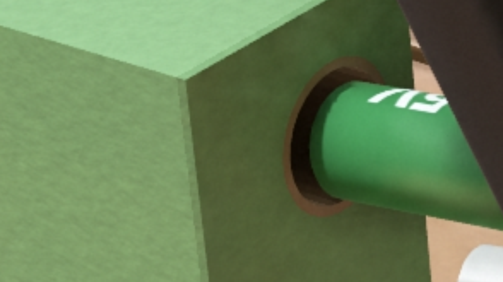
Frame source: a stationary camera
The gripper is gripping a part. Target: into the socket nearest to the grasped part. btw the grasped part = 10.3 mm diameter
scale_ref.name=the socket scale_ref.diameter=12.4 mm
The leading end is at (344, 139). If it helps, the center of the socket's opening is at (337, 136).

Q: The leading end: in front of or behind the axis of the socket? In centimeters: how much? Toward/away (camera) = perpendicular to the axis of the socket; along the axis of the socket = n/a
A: 0.05 cm behind

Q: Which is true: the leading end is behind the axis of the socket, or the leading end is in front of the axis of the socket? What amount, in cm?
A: 0.05 cm behind

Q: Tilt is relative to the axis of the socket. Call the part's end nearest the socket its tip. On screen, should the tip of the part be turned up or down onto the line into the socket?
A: up

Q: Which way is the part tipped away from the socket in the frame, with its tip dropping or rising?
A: dropping

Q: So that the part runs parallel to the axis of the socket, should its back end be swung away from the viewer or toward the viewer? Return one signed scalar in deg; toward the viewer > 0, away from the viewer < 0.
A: -2

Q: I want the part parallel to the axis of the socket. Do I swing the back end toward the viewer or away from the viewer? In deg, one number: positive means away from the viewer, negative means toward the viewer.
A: 2
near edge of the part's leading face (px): (307, 128)
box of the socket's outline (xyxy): [290, 66, 383, 206]
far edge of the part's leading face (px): (380, 149)
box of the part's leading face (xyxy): [305, 80, 382, 197]
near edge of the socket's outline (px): (294, 123)
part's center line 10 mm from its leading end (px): (434, 155)
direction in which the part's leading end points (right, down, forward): [-0.75, -0.16, 0.64]
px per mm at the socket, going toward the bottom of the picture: 11.6

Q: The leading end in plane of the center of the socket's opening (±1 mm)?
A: yes
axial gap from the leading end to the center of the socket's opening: 0.05 cm
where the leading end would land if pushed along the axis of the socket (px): (340, 137)
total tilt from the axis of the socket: 5 degrees
